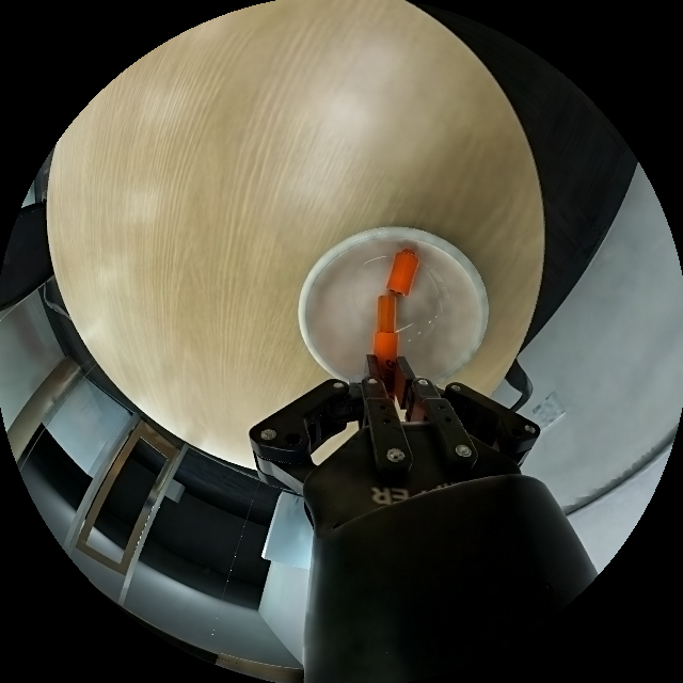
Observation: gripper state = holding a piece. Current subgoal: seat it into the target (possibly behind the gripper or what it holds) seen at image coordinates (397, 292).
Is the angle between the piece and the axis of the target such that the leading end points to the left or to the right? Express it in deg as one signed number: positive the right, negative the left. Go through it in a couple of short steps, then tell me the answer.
Leading end at [387, 297]
50 mm back along its center line: [384, 365]
If it were straight, that would be at [367, 360]
The difference has a component of 18.0 px to the right
At about 1.35 px/mm, that's 18.0 / 1.35 = 13.3 mm
Its tail end leans asin(13.3 / 50) = 15° that way, so its leading end points to the left
Answer: -15
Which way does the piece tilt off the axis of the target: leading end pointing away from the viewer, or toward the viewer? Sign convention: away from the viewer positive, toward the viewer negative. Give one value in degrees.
13
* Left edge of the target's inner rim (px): [387, 289]
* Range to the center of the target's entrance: 17.6 cm
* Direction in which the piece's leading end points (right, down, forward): [0.06, -1.00, 0.06]
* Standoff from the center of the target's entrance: 5.6 mm
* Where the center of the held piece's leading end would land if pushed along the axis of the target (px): [389, 290]
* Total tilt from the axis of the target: 20°
